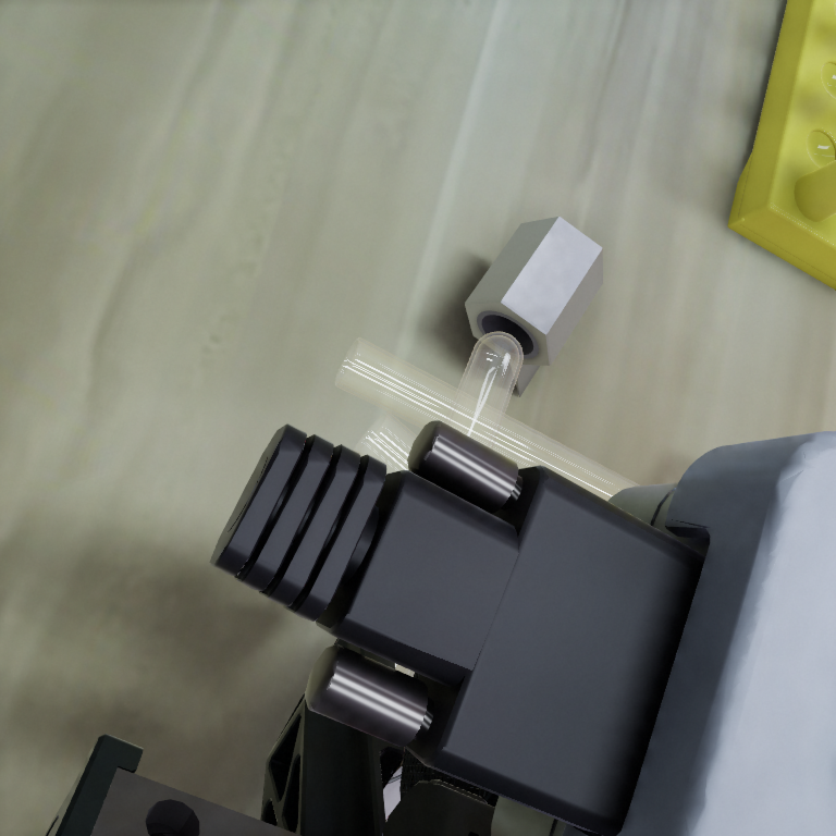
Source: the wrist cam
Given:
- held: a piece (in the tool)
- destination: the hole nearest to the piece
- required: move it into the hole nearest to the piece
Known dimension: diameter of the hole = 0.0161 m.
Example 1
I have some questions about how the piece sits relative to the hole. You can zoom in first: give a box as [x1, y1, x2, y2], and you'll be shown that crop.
[400, 270, 570, 440]
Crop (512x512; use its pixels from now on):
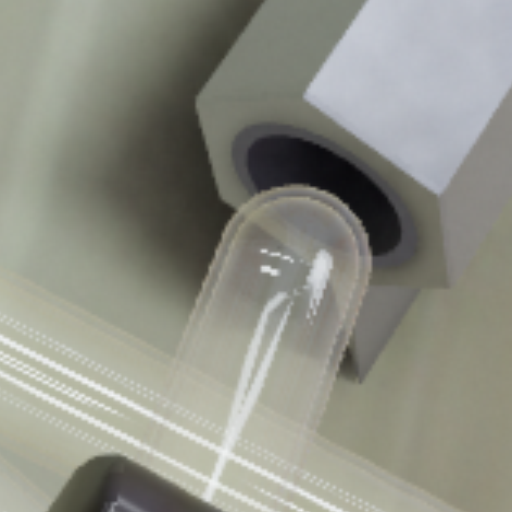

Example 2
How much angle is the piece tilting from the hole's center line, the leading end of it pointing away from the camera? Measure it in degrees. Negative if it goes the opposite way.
4

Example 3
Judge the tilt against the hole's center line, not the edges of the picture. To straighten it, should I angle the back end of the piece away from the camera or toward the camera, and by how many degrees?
Away from the camera, 4 degrees
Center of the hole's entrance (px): [322, 196]
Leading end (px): [317, 200]
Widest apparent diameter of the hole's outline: 177 px
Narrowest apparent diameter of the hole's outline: 84 px
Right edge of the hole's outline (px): [396, 246]
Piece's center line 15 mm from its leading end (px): [265, 340]
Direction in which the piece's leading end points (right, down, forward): [0.35, -0.86, 0.38]
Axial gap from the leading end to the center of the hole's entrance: 1 mm
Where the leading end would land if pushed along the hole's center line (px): [323, 190]
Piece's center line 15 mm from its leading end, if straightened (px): [231, 327]
